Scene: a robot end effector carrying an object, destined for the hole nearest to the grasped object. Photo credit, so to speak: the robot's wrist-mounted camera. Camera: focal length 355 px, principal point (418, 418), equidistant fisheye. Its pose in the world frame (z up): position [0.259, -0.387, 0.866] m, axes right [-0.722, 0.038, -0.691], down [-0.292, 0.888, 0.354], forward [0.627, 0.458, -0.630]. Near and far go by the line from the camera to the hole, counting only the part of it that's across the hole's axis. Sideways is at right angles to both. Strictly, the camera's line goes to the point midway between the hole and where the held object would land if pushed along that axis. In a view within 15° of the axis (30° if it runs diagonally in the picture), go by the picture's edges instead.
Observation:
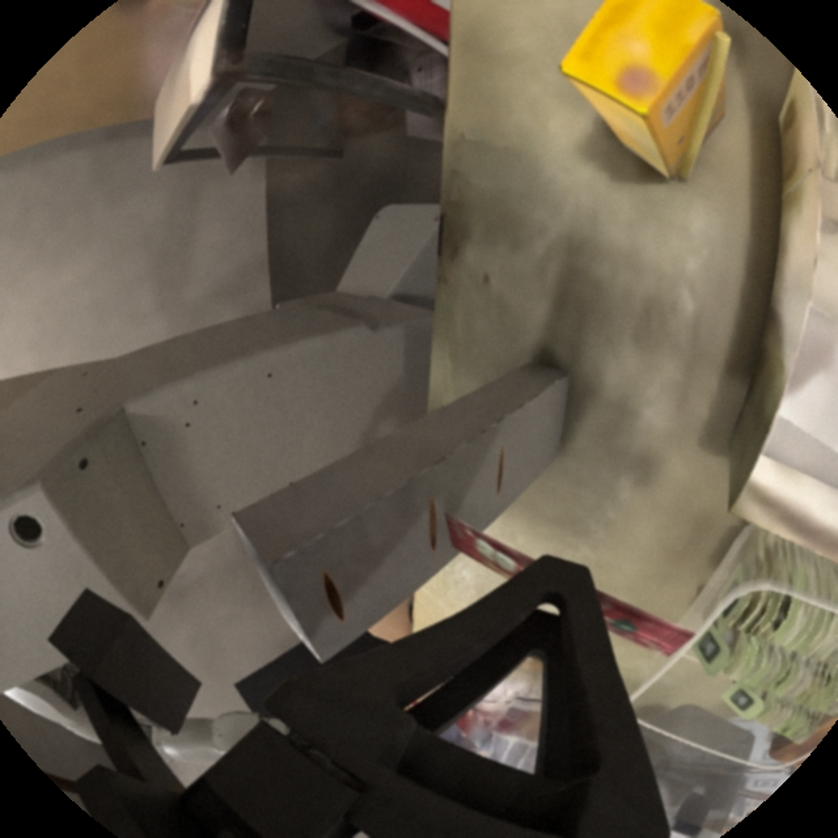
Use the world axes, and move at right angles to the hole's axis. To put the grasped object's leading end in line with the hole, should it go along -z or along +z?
+z

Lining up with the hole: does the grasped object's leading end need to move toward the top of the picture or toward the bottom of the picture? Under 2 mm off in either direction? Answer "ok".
ok

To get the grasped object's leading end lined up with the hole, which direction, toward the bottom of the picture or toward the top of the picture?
Down

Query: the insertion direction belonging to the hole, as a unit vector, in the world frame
[1.00, 0.02, 0.00]

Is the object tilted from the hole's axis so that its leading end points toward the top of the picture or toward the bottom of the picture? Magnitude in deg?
0°

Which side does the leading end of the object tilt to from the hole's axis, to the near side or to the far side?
Near side

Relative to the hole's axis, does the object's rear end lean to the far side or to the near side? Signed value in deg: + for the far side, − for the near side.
+2

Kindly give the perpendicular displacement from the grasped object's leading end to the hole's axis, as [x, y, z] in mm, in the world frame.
[0.0, 1.0, 1.2]
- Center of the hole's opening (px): (433, 526)
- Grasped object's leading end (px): (447, 530)
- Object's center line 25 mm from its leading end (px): (507, 564)
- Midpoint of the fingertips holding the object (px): (559, 591)
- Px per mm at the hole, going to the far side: 1.4
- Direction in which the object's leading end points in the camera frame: [-0.74, -0.29, 0.61]
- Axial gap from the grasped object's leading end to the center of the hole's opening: 5.9 mm
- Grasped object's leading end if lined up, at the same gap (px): (445, 534)
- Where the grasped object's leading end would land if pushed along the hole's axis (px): (435, 523)
